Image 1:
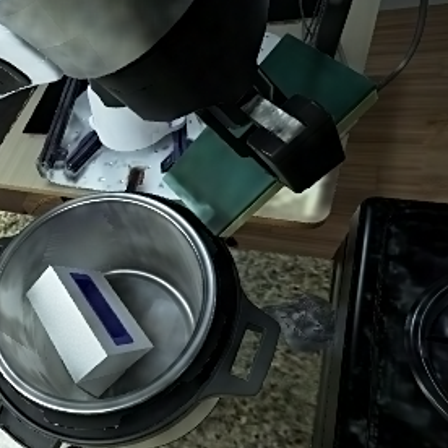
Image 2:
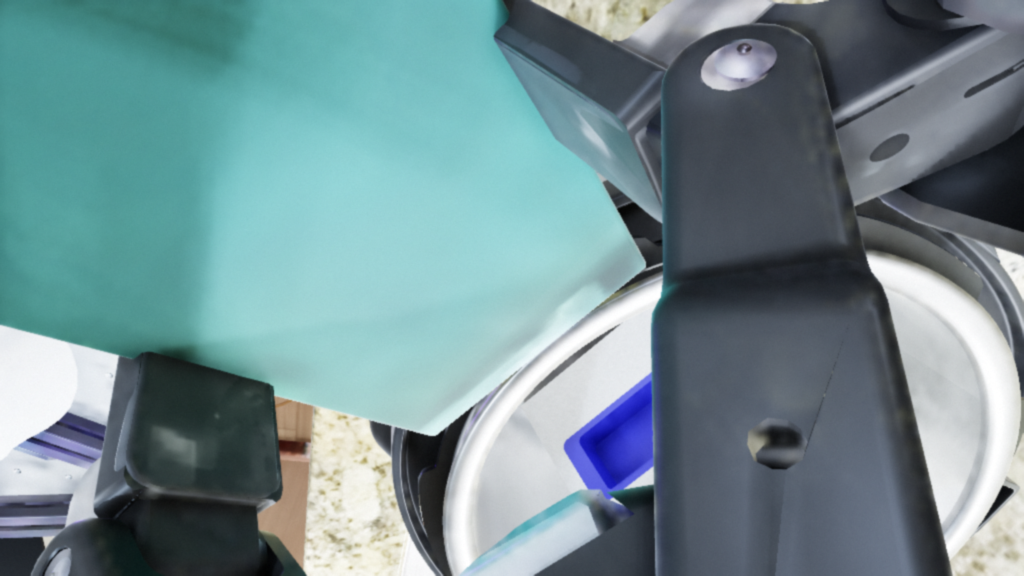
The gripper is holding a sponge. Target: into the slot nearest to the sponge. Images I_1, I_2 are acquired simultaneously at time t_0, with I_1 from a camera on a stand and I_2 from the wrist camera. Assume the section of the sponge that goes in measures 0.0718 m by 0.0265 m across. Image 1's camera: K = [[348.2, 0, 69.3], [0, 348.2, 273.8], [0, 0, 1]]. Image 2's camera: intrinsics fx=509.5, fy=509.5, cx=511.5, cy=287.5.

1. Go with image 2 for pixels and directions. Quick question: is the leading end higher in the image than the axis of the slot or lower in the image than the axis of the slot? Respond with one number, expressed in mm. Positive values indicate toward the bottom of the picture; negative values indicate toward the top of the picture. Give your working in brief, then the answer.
Leading end at (514, 319), slot at (654, 415)
Gap along the axis ≈ 126.6 mm
Pushed straight in, it lands at (646, 423)
Its miss has a component of 6.5 px toward the bottom of the picture
Scale that way ≈ 2.19 px/mm
Offset = 6.5 / 2.19 = 3.0 mm
Final answer: 3.0

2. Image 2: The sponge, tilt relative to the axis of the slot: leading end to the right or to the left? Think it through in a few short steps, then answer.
Leading end at (514, 319)
50 mm back along its center line: (403, 233)
If it were straight, that would be at (391, 223)
The difference has a component of 13.0 px to the right
At about 4.29 px/mm, that's 13.0 / 4.29 = 3.0 mm
Its tail end leans asin(3.0 / 50) = 3° that way, so its leading end points to the left
Final answer: left

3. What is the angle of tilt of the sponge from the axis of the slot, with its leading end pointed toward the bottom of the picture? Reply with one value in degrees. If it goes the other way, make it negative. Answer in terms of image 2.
-4

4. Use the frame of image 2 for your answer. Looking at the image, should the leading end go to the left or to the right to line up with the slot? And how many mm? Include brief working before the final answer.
Leading end at (514, 319), slot at (654, 415)
Gap along the axis ≈ 126.6 mm
Pushed straight in, it lands at (646, 423)
Its miss has a component of 8.4 px to the left
Scale that way ≈ 2.17 px/mm
Offset = 8.4 / 2.17 = 3.9 mm
Final answer: 3.9 mm right
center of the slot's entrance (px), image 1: (101, 306)
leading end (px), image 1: (193, 208)
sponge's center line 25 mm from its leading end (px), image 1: (215, 185)
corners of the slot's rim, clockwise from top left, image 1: (74, 278), (90, 280), (128, 336), (113, 338)
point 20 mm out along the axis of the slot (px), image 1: (114, 293)
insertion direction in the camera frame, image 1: [-0.60, 0.67, 0.44]
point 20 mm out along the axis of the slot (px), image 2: (641, 404)
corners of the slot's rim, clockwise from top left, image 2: (576, 439), (697, 343), (740, 389), (609, 490)
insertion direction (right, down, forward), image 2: [0.49, 0.42, 0.76]
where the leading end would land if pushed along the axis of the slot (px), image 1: (98, 302)

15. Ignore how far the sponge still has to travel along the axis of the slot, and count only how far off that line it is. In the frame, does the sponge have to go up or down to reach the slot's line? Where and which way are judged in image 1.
It has to go down in the frame.

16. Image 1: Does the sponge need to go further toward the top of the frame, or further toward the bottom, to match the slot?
Further toward the bottom

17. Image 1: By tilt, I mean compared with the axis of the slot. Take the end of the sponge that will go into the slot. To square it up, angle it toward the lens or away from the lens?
Toward the lens

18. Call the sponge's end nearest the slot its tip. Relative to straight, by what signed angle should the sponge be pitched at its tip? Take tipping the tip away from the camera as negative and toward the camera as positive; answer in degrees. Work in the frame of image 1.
+5°
